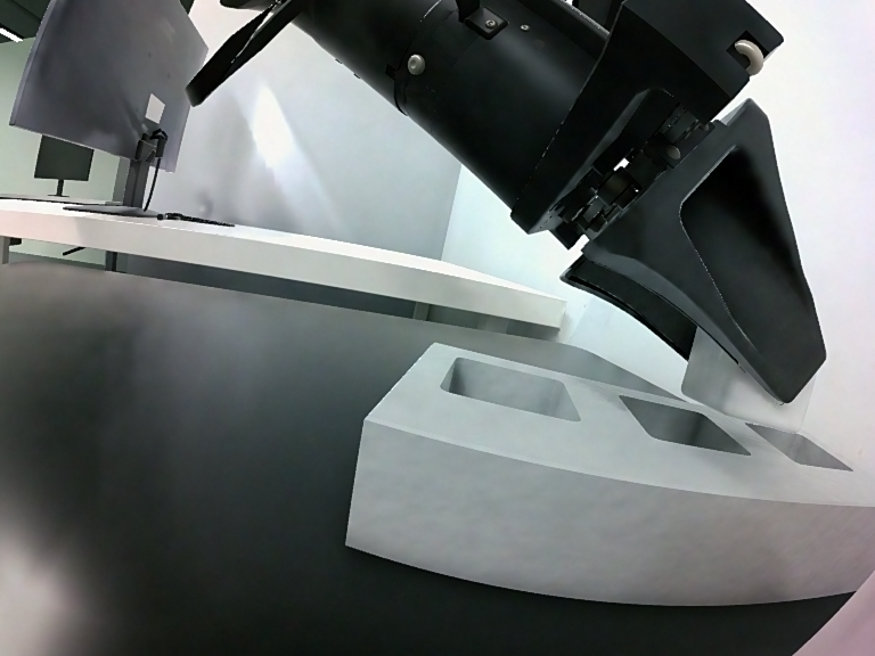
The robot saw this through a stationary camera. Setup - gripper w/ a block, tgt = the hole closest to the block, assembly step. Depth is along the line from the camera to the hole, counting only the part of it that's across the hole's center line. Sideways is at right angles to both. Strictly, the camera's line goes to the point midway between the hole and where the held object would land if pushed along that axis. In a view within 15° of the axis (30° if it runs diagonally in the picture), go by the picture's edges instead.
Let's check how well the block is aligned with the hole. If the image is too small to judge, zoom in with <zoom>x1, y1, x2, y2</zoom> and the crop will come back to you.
<zoom>485, 200, 875, 590</zoom>
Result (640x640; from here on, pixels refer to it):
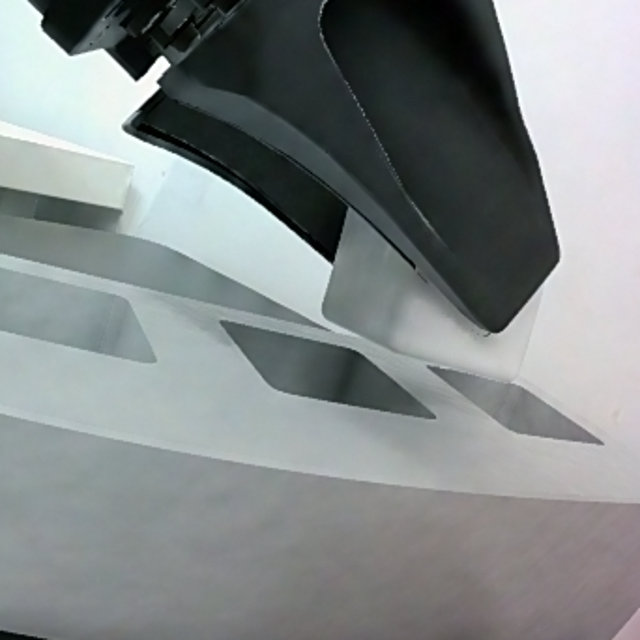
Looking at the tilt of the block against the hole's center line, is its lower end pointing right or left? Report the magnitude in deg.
right, 2°
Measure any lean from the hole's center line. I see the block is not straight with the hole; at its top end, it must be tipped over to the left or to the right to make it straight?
It must be tipped to the right.
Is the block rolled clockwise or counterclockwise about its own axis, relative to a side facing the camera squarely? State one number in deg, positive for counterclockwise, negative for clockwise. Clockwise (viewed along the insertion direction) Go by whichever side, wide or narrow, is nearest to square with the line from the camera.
35
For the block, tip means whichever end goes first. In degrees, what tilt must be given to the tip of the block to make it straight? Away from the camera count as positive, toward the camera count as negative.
+6°
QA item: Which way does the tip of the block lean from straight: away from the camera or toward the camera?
The tip leans 6° toward the camera.
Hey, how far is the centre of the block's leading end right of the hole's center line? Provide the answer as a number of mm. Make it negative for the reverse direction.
16
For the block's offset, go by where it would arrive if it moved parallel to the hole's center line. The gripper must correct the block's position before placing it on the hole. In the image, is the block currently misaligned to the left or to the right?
To the right
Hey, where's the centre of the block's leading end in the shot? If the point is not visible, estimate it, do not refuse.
x=412, y=352
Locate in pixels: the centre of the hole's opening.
x=322, y=366
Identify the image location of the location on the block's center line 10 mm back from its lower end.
x=428, y=301
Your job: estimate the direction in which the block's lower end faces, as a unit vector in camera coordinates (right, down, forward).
[-0.25, 0.96, 0.08]
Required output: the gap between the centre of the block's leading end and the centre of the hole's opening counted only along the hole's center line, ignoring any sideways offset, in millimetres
8 mm
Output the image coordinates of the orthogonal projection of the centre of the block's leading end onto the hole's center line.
x=336, y=329
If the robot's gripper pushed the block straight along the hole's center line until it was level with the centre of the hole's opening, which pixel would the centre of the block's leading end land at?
x=398, y=388
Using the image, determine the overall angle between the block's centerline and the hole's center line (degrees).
6°
